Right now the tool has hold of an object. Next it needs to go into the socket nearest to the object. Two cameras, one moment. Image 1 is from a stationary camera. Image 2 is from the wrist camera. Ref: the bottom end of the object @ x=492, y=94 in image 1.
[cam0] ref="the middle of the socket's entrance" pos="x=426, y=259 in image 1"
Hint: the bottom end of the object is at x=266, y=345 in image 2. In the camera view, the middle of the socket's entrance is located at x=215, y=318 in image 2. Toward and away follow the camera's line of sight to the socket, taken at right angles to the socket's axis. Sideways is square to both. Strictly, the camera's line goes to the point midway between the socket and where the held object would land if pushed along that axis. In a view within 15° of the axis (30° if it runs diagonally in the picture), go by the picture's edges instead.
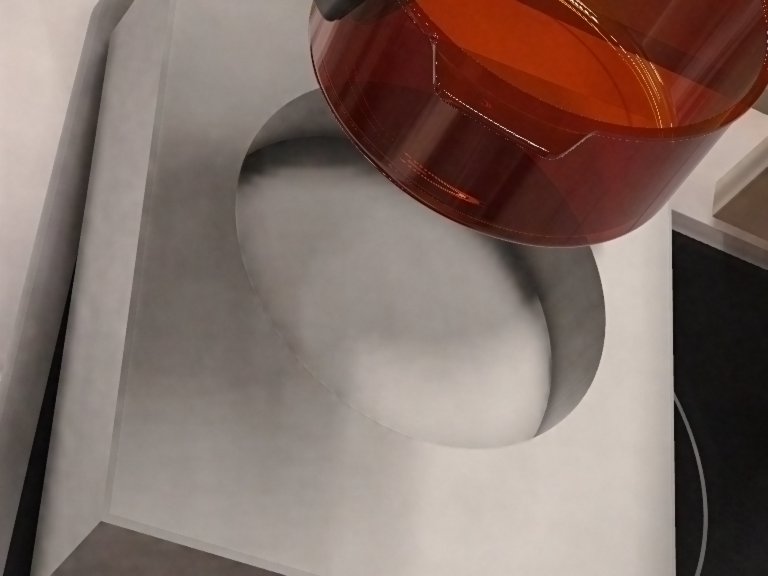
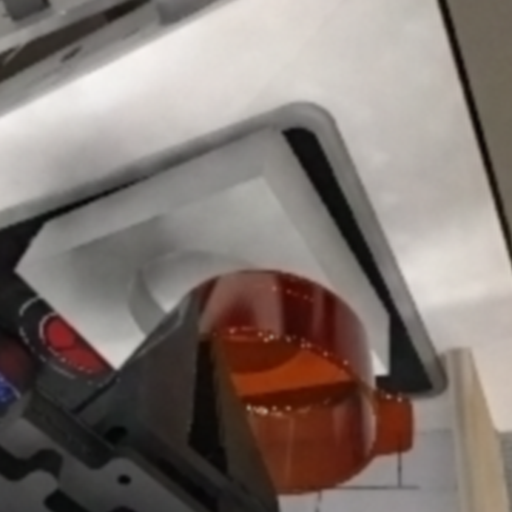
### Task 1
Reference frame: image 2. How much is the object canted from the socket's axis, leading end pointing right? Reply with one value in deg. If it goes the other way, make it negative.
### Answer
-1
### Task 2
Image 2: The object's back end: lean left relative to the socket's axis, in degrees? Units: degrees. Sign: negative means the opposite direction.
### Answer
-1
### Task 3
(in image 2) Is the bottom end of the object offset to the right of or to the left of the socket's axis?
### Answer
Right
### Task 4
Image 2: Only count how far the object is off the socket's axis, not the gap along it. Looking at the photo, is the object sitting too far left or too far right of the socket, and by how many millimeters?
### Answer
Too far right, 24 mm
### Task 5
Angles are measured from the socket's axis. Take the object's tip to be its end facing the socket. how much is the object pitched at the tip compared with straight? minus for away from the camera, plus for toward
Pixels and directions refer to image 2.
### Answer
-8°
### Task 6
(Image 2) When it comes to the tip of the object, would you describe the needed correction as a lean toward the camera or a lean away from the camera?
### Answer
Toward
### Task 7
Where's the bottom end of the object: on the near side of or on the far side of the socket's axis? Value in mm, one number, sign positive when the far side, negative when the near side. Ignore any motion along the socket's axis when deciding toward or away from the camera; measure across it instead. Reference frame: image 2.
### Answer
-16
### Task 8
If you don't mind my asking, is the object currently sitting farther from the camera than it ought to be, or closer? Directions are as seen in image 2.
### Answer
closer
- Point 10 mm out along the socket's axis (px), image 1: x=451, y=233
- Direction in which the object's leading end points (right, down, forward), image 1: [-0.38, 0.60, 0.71]
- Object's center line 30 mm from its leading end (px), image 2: x=257, y=404
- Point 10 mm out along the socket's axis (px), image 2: x=210, y=335
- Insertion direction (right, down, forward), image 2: [0.24, -0.68, 0.70]
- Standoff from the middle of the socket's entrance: 20 mm
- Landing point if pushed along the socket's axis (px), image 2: x=273, y=308
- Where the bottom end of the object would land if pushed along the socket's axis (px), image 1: x=443, y=147
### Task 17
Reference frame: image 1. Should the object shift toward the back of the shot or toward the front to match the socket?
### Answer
Toward the front
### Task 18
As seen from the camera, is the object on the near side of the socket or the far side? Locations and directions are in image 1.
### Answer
far
